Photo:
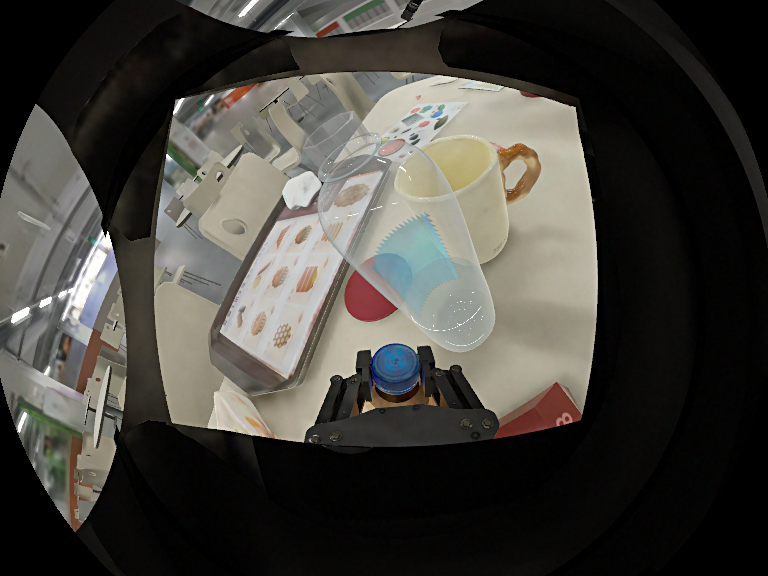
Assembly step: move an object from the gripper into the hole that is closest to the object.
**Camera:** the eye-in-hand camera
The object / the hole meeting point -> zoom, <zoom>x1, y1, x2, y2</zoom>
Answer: <zoom>340, 340, 440, 440</zoom>
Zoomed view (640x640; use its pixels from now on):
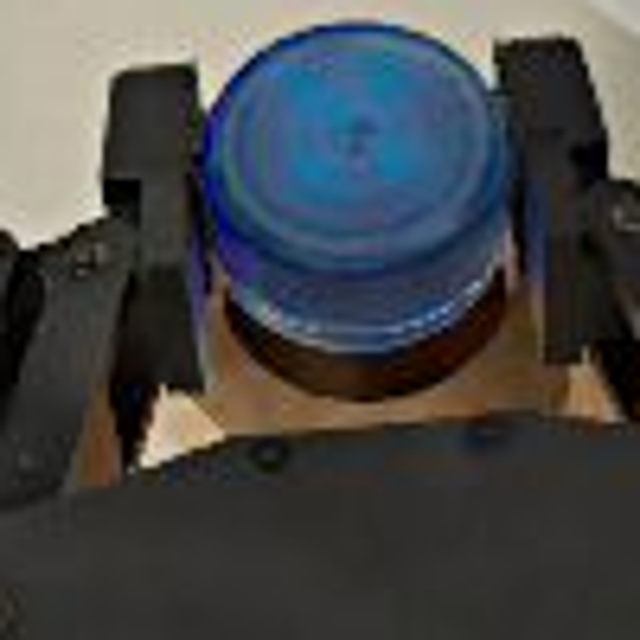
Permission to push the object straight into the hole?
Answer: No. Tilt the object's rear end 5° nearer to the camera, pivoting on its leading end. Shift the object 2 mm nearer to the camera. Then guide it straight in.
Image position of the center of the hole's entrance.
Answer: [365, 265]
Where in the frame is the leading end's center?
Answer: [358, 223]
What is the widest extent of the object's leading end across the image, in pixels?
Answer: 295
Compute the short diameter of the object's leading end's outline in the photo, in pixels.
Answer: 248
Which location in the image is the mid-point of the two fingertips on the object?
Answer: [349, 97]
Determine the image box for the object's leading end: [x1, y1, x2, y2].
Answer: [211, 104, 506, 353]
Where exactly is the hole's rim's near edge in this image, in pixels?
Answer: [374, 402]
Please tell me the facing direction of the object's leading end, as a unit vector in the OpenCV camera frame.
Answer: [0.06, 0.76, 0.65]
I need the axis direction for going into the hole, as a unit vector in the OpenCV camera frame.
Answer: [0.07, 0.70, 0.71]
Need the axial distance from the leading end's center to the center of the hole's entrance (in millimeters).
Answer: 7
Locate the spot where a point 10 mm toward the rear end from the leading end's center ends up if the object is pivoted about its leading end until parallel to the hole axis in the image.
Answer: [355, 180]
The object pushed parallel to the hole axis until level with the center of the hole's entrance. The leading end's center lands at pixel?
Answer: [360, 250]
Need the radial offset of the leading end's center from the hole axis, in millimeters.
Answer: 2
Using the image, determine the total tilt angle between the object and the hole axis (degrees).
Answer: 5
